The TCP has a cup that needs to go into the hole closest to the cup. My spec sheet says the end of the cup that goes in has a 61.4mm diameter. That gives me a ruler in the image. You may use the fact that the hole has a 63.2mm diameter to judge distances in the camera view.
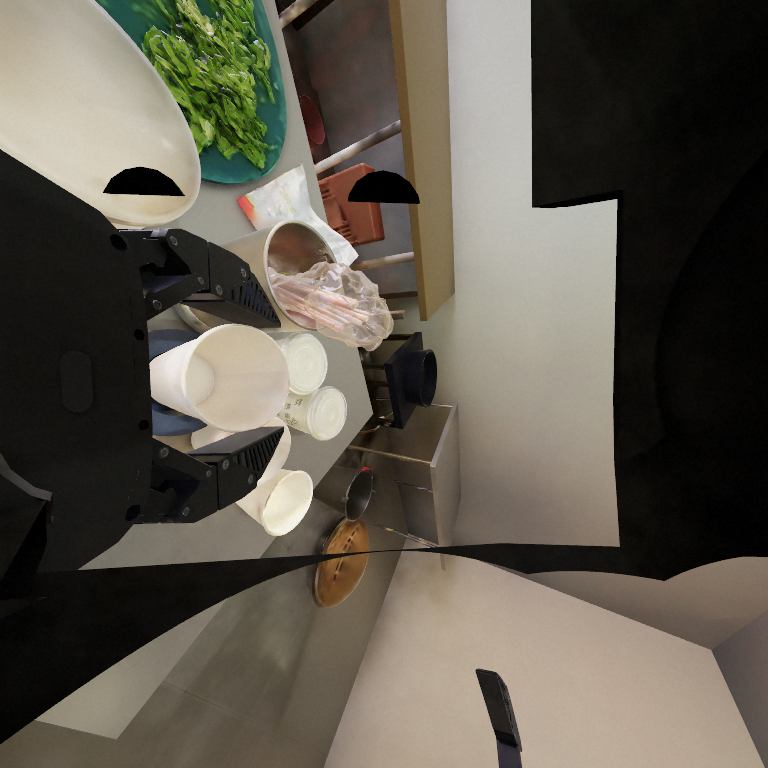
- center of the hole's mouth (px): (182, 383)
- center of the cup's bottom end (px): (181, 379)
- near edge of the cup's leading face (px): (143, 374)
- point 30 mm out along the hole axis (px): (198, 385)
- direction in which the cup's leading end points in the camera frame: [-0.89, 0.00, 0.46]
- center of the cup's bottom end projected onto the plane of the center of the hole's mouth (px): (176, 378)
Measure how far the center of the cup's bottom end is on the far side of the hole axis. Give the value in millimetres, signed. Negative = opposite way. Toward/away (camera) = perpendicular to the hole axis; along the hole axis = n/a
-5.0
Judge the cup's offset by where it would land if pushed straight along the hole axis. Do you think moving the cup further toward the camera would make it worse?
Yes
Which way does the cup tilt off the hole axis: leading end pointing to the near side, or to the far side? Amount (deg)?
far side, 1°
